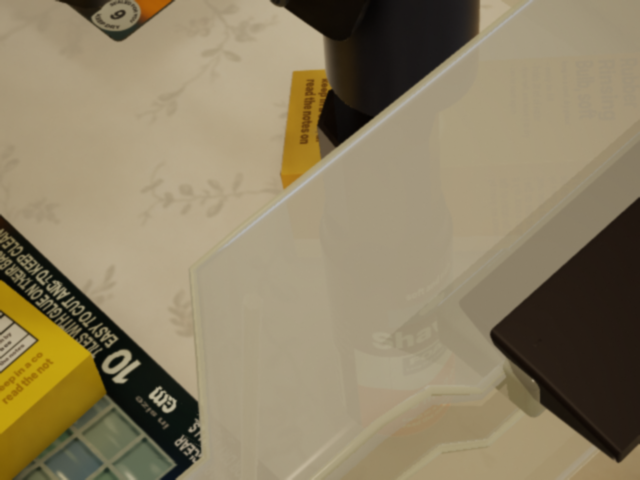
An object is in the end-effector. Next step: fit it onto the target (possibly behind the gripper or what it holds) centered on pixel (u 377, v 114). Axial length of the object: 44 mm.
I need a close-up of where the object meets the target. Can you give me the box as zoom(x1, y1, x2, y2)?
zoom(210, 0, 520, 310)
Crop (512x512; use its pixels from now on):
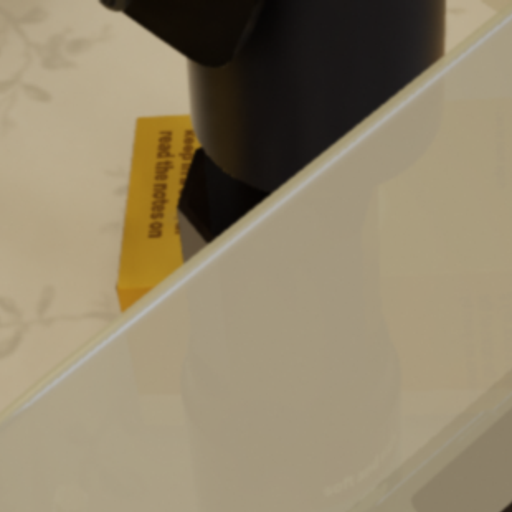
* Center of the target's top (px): (276, 189)
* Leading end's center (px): (316, 104)
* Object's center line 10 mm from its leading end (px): (315, 52)
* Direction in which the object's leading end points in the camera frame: [0.06, 0.62, 0.79]
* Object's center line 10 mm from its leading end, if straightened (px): (314, 52)
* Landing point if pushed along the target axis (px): (321, 200)
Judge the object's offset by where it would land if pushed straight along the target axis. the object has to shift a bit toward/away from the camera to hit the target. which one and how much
away, 2.5 mm
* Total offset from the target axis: 6.8 mm
